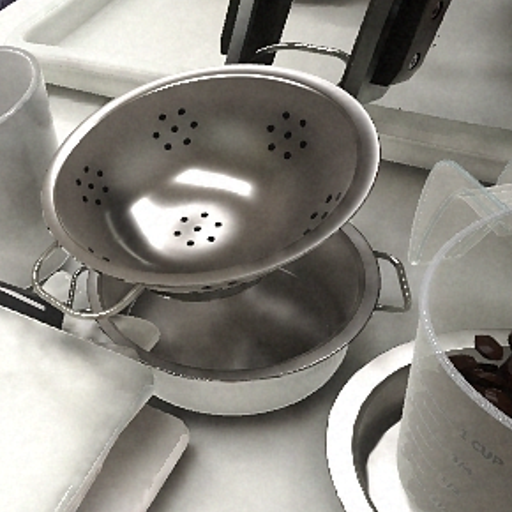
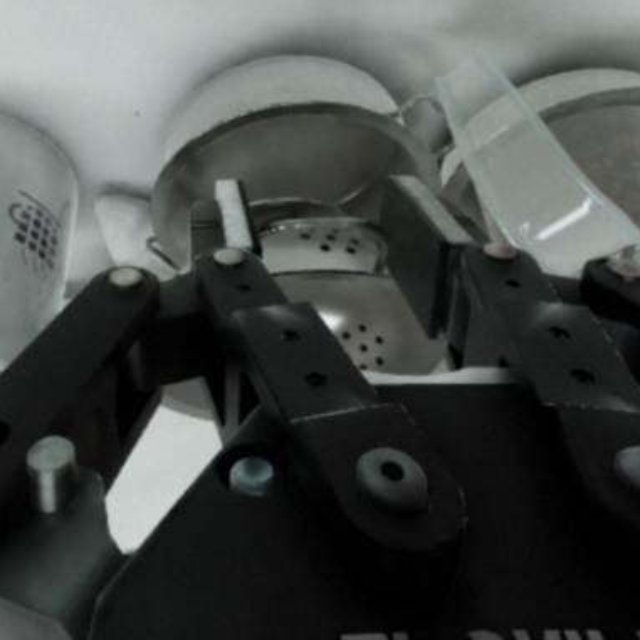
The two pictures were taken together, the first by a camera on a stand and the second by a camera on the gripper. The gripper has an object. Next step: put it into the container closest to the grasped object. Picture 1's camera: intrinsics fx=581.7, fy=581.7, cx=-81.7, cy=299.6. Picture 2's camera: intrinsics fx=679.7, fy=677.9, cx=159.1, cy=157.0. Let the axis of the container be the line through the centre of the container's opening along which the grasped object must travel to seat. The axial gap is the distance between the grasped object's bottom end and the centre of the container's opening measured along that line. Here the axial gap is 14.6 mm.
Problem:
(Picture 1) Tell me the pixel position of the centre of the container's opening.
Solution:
[218, 272]
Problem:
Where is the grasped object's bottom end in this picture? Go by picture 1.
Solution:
[199, 241]
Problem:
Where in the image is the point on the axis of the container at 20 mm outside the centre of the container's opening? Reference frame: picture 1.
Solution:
[217, 235]
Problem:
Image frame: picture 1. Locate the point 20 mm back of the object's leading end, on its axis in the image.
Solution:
[194, 205]
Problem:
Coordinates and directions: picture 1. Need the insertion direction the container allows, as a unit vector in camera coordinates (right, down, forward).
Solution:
[0.36, 0.63, 0.68]
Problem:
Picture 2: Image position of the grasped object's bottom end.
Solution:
[276, 249]
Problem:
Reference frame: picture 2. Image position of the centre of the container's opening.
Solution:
[292, 214]
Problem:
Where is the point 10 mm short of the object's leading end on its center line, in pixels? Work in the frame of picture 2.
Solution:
[280, 275]
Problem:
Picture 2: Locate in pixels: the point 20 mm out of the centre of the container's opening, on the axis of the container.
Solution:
[300, 259]
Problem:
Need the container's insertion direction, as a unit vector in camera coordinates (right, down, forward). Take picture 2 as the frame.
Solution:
[0.02, -0.68, 0.73]
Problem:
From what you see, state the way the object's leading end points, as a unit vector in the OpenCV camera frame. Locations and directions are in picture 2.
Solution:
[0.00, -0.75, 0.66]
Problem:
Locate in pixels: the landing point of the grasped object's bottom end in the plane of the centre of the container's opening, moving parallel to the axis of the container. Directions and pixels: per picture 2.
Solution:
[272, 217]
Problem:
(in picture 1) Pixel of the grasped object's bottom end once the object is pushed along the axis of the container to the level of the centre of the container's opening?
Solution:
[200, 266]
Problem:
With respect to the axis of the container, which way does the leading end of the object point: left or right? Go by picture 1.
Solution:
right
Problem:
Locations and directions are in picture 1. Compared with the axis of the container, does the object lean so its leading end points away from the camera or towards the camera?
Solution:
away
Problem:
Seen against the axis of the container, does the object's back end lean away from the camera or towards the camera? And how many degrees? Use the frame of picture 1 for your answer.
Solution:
5° towards
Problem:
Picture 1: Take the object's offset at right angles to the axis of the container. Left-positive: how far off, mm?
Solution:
6.4 mm
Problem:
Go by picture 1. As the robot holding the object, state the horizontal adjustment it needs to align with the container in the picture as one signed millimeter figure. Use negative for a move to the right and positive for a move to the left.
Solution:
-6.4 mm
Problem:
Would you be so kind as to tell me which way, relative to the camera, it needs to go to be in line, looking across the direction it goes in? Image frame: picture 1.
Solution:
Toward the camera
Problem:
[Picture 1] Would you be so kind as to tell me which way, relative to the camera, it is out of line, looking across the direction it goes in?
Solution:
Away from the camera
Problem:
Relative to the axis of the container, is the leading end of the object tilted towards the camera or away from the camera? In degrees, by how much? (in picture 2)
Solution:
6° towards
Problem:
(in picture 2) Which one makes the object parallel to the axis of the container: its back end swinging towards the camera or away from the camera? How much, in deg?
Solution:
6° towards
